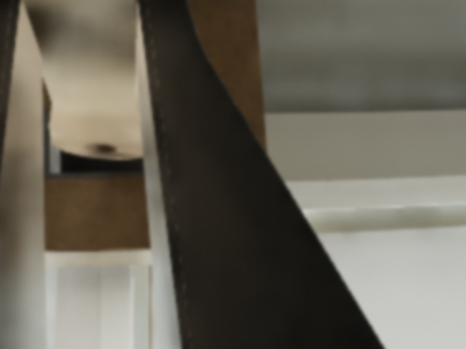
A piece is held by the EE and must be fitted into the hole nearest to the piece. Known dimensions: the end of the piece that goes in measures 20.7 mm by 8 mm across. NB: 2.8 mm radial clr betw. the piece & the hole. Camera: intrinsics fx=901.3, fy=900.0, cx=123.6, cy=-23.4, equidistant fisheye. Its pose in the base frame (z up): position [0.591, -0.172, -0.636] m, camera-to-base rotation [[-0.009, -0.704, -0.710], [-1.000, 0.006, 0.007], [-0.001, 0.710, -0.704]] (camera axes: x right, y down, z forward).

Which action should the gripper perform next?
Twist the piece 6° counterclockwise, as seen from its rear end. Then push it straight in.
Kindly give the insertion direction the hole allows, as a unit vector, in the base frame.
[-0.93, 0.00, -0.36]
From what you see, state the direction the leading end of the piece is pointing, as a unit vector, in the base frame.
[-0.93, -0.01, -0.36]
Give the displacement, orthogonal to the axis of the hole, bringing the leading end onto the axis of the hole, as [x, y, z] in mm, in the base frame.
[0.3, -0.6, -0.8]
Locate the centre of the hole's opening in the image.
[108, 142]
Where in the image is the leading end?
[104, 141]
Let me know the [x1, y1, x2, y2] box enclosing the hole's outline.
[49, 112, 167, 173]
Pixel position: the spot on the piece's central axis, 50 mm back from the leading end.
[92, 72]
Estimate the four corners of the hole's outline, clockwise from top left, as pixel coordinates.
[49, 114], [165, 112], [167, 170], [49, 173]
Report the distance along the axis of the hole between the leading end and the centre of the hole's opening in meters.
Unclear from nearly end-on: probably 0.0000 to 0.0130 m. A look from the side would help.
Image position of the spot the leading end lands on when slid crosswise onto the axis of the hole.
[107, 137]
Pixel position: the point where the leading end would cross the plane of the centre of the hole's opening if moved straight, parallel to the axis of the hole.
[105, 146]
